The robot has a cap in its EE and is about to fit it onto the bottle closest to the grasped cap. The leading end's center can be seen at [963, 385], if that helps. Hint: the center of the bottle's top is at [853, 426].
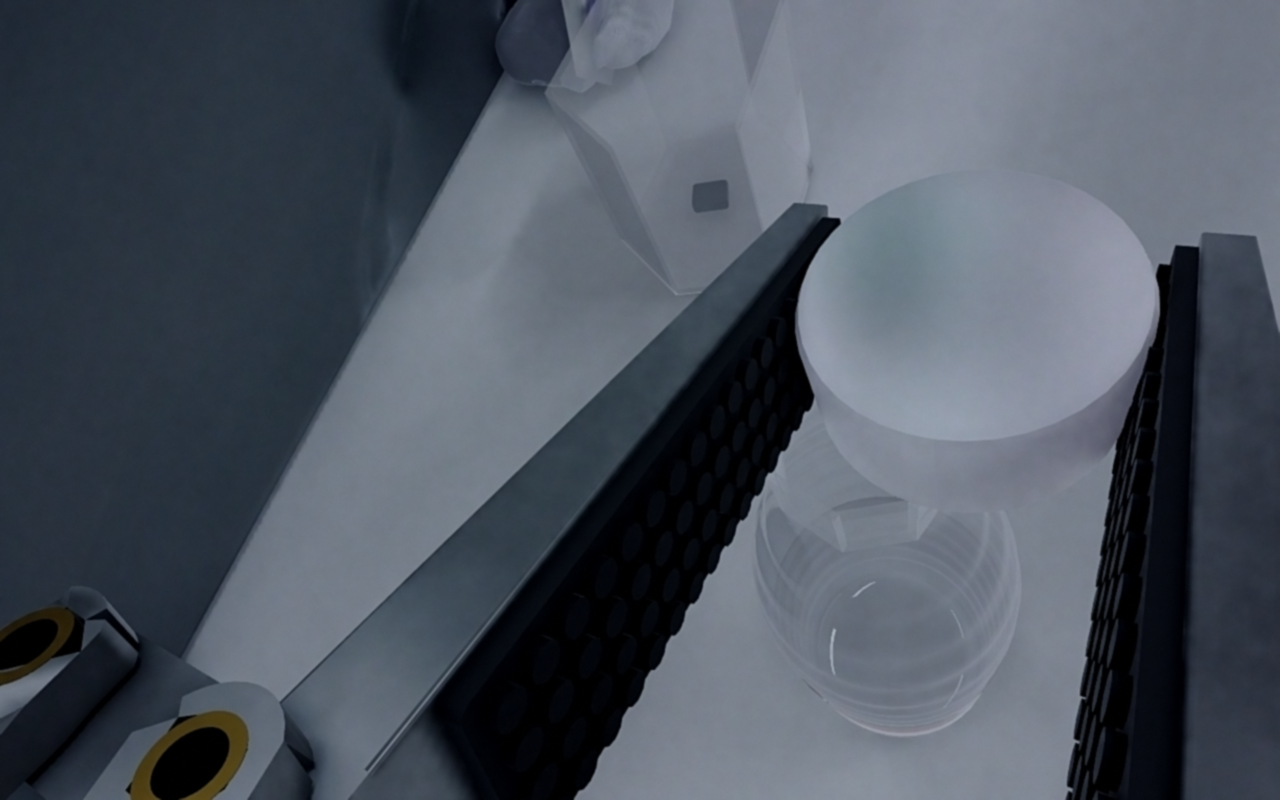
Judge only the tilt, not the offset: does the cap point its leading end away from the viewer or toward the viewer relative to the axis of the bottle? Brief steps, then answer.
If it were straight, the cap would be seen about 26° from end-on
It's seen about 29° from end-on
Its top leans 29 - 26 = 3° away from the viewer, so its leading end points toward the viewer
=> Toward
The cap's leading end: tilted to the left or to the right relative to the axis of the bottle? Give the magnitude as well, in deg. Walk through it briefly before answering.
Leading end at [963, 385]
10 mm back along its center line: [962, 339]
If it were straight, that would be at [969, 343]
The difference has a component of 6.5 px to the left
At about 10.13 px/mm, that's 6.5 / 10.13 = 0.6 mm
Its top leans asin(0.6 / 10) = 3° that way, so its leading end points to the right
=> 3° right
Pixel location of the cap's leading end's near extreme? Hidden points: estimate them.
[969, 517]
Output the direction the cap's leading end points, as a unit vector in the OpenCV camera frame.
[0.35, 0.47, 0.81]
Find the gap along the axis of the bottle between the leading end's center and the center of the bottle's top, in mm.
12.7
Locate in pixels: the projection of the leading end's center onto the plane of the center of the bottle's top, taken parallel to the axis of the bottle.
[957, 428]
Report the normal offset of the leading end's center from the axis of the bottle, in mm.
13.2
